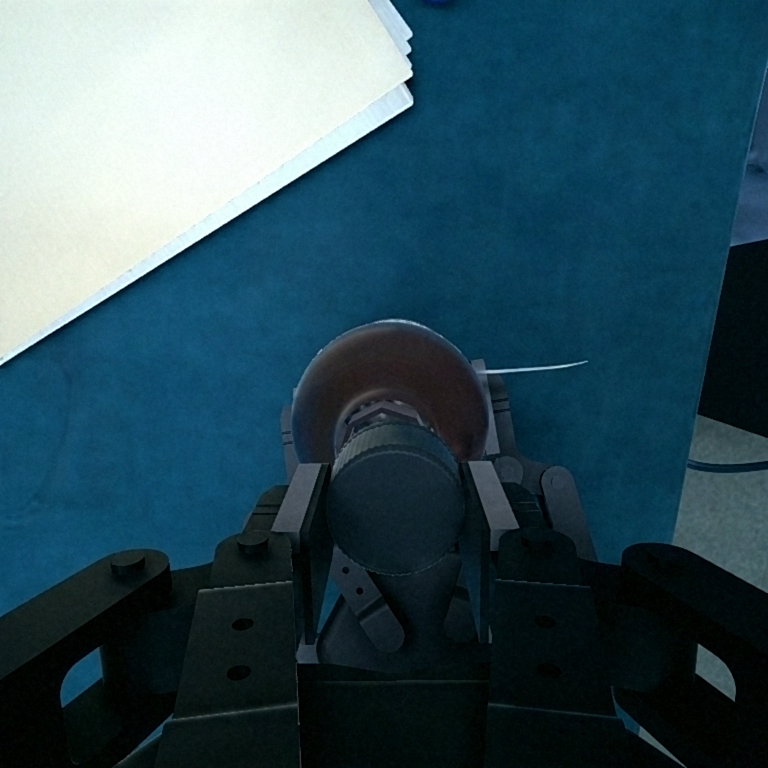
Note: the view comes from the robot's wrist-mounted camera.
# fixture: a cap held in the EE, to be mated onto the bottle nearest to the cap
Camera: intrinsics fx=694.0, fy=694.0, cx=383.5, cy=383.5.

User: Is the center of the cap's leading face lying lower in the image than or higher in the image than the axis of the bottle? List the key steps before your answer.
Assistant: Leading end at (395, 480), bottle at (385, 454)
Gap along the axis ≈ 14.6 mm
Pushed straight on, it lands at (396, 467)
Its miss has a component of 12.1 px down in the image
Scale that way ≈ 3.87 px/mm
Offset = 12.1 / 3.87 = 3.1 mm
Answer: lower
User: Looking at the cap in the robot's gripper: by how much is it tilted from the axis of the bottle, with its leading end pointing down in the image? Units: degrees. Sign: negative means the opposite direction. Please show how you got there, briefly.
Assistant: Leading end at (395, 480)
10 mm back along its center line: (395, 497)
If it were straight, that would be at (395, 491)
The difference has a component of 5.5 px down in the image
At about 4.46 px/mm, that's 5.5 / 4.46 = 1.2 mm
Its back end leans asin(1.2 / 10) = 7° that way, so its leading end points up in the image
Answer: -7
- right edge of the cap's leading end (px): (459, 481)
